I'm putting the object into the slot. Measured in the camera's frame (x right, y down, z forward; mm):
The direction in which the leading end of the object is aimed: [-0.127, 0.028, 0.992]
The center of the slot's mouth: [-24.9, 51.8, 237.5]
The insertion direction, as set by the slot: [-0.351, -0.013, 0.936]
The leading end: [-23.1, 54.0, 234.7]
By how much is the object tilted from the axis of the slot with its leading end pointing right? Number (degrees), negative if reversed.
13
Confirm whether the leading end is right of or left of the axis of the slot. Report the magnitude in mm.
0.7 mm right
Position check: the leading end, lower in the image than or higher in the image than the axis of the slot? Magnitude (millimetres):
2.2 mm lower
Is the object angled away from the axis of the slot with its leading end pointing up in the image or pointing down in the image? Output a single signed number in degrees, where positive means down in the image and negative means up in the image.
2
